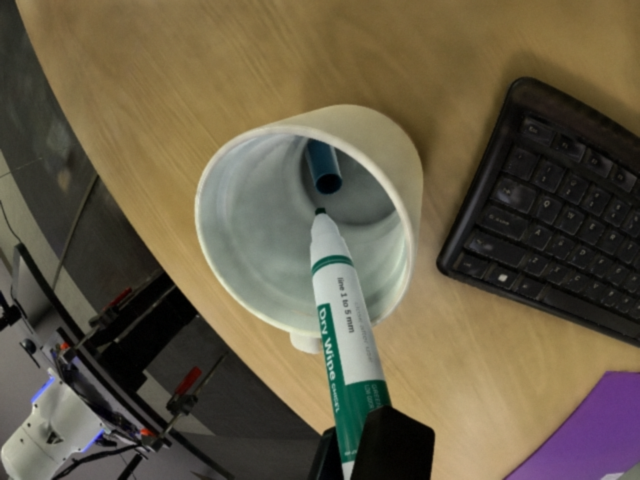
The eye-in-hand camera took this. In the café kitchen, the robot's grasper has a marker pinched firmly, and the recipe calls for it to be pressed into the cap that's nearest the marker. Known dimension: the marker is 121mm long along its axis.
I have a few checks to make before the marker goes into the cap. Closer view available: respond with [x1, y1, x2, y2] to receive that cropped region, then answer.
[260, 160, 360, 260]
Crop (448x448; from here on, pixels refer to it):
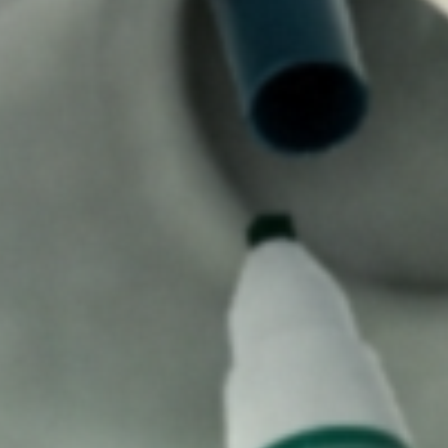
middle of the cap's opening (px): (307, 107)
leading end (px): (273, 217)
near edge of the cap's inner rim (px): (297, 62)
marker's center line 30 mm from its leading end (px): (320, 425)
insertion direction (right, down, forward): [-0.14, -0.72, 0.68]
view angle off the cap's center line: 38°
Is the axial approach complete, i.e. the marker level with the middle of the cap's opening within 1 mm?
no
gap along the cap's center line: 13.6 mm
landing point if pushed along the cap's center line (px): (256, 140)
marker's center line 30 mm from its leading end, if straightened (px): (318, 425)
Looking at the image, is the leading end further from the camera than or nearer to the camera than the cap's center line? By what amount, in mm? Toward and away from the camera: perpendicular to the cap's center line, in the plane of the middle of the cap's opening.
further, 3.0 mm
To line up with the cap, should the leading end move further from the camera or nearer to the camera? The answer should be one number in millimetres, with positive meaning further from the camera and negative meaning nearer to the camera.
-3.0
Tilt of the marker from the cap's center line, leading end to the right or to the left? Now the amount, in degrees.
0°
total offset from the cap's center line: 7.2 mm
